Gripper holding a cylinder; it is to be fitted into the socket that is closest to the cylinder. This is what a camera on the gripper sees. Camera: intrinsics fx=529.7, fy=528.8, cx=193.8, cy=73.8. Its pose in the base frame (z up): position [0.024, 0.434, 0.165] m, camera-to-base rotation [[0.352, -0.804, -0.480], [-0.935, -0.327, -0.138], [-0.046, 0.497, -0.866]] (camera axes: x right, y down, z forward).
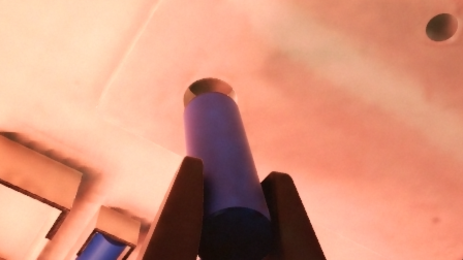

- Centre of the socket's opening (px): (210, 101)
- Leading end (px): (211, 116)
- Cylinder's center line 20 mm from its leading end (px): (218, 156)
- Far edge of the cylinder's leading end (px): (210, 140)
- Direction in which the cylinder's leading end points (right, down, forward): [-0.06, -0.42, 0.91]
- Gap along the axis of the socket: 23.8 mm
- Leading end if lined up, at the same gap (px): (208, 146)
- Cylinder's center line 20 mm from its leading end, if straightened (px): (209, 162)
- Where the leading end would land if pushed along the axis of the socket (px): (212, 73)

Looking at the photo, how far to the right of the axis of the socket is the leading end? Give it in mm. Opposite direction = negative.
0.5

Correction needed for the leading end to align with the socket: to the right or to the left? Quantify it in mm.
0.5 mm left

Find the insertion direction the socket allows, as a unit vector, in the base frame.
[0.00, 0.00, -1.00]

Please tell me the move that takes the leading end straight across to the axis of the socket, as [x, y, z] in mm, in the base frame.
[-9.9, -3.1, 0.0]

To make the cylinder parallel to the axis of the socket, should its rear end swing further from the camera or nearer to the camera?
Further

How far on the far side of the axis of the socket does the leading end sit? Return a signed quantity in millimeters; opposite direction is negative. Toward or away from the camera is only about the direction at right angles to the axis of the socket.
-10.3

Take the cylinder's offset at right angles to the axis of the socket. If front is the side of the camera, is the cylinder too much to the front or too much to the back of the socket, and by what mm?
Too much to the front, 10.3 mm.

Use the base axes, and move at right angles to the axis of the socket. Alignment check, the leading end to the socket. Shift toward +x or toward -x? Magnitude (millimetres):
9.9 mm -x

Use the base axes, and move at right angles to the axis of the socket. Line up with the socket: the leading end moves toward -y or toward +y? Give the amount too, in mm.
3.1 mm -y
